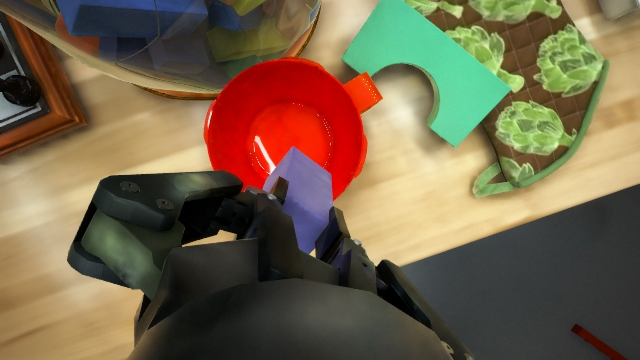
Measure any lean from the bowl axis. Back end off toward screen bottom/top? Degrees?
Toward screen bottom, 22°
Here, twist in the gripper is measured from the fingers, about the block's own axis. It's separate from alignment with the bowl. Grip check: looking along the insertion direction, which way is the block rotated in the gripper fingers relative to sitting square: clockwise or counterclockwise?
Clockwise
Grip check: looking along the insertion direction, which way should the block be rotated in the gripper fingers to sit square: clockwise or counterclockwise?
Counterclockwise
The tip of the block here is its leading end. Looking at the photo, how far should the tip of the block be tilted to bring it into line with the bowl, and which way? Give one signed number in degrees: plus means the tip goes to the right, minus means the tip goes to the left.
-4°
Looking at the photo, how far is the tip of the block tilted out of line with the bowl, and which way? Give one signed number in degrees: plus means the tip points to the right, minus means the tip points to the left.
4°
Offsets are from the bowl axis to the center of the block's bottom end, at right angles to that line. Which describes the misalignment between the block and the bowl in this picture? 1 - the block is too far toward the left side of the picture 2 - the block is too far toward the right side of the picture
2
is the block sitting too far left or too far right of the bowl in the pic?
too far right
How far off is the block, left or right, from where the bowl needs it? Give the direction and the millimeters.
11.7 mm right
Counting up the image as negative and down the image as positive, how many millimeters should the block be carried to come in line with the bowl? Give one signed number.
-31.7 mm
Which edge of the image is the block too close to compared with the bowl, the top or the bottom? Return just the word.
bottom
